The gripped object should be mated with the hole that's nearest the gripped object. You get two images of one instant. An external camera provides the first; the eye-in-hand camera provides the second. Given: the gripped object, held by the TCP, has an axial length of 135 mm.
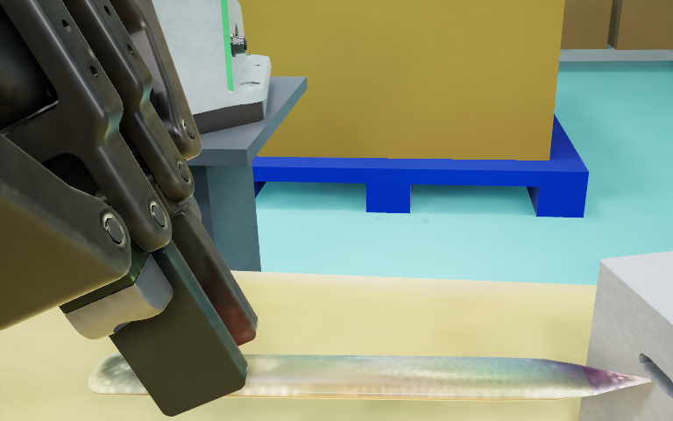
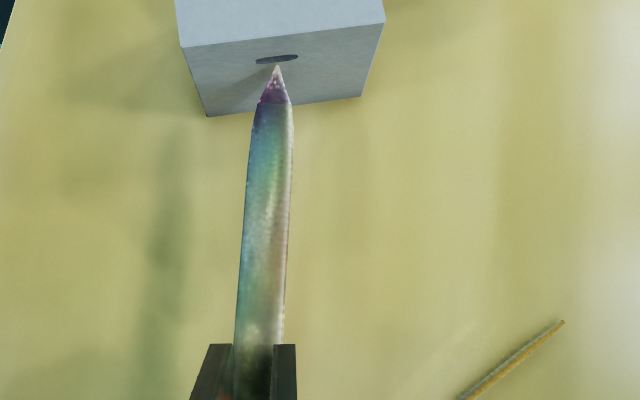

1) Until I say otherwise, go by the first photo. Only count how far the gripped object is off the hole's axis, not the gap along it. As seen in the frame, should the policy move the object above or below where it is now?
Above

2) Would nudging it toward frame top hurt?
No

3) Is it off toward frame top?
No

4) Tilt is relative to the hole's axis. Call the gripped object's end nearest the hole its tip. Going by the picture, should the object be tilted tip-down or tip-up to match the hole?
tip-up

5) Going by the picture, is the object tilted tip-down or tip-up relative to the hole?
tip-down

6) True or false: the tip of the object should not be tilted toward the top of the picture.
False

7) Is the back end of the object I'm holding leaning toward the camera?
No.

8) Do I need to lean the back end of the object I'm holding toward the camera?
Yes.

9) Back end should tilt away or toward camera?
toward
